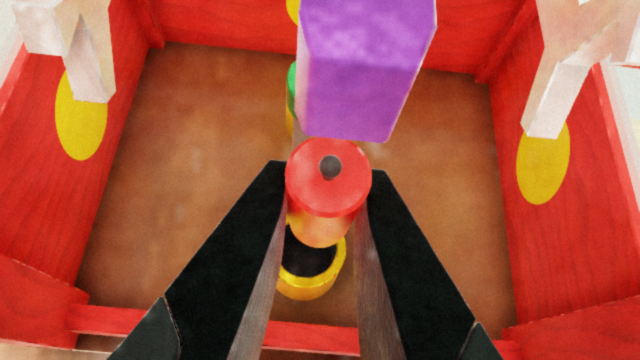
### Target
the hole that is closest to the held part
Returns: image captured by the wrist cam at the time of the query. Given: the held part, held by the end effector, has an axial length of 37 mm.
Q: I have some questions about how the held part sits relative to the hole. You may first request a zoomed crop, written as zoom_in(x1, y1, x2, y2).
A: zoom_in(200, 50, 470, 320)
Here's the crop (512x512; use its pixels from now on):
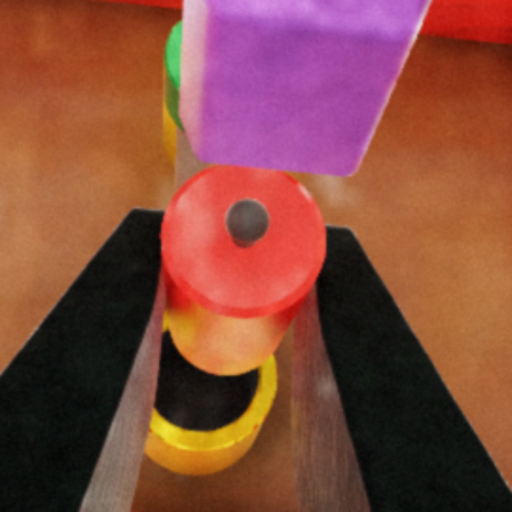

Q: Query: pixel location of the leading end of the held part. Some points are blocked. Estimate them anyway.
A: (226, 318)

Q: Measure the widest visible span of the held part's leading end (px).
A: 116 px

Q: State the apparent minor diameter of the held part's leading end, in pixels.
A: 112 px

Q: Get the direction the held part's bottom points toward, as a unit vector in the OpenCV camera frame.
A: [-0.05, 0.30, 0.95]

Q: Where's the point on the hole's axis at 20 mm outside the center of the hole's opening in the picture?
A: (209, 320)

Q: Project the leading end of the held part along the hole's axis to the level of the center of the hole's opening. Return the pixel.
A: (220, 345)

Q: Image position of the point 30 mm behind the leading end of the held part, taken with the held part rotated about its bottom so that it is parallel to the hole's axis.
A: (251, 199)

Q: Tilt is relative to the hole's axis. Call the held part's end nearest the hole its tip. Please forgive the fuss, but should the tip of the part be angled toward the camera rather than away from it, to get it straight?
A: Yes

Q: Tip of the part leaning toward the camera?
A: No

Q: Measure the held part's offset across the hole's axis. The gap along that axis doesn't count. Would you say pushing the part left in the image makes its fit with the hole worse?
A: No

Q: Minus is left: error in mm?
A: 2 mm

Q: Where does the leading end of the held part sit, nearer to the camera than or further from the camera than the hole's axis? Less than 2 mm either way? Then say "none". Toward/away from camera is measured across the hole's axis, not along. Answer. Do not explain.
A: further

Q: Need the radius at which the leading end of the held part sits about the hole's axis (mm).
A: 5 mm

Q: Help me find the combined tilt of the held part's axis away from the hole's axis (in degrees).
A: 8°
